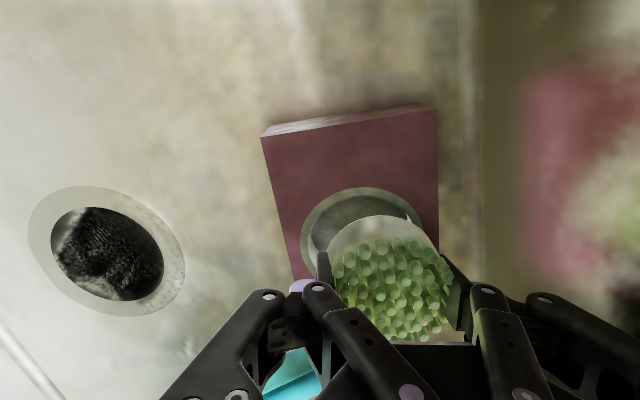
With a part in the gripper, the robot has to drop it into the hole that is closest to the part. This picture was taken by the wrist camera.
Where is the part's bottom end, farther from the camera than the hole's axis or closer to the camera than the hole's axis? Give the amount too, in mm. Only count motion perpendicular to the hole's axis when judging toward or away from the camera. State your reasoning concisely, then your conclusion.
Leading end at (377, 260), hole at (361, 244)
Gap along the axis ≈ 8.3 mm
Pushed straight in, it lands at (375, 252)
Its miss has a component of 9.9 px farther from the camera
Scale that way ≈ 1.45 px/mm
Offset = 9.9 / 1.45 = 6.8 mm
Final answer: Farther, 6.8 mm
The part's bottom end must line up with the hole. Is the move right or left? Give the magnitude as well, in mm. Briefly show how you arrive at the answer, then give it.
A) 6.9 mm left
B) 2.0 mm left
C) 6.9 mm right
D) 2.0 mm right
Leading end at (377, 260), hole at (361, 244)
Gap along the axis ≈ 8.3 mm
Pushed straight in, it lands at (375, 252)
Its miss has a component of 11.8 px right
Scale that way ≈ 1.72 px/mm
Offset = 11.8 / 1.72 = 6.9 mm
Final answer: A
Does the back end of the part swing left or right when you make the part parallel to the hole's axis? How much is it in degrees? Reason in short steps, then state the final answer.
Leading end at (377, 260)
30 mm back along its center line: (387, 297)
If it were straight, that would be at (386, 296)
The difference has a component of 1.1 px right
At about 2.13 px/mm, that's 1.1 / 2.13 = 0.5 mm
Its back end leans asin(0.5 / 30) = 1° that way, so its leading end points left
Final answer: Left, 1 degree
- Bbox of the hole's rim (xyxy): [307, 195, 415, 288]
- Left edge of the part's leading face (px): (326, 270)
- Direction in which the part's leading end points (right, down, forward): [0.00, -0.40, 0.92]
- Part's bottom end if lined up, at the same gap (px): (362, 252)
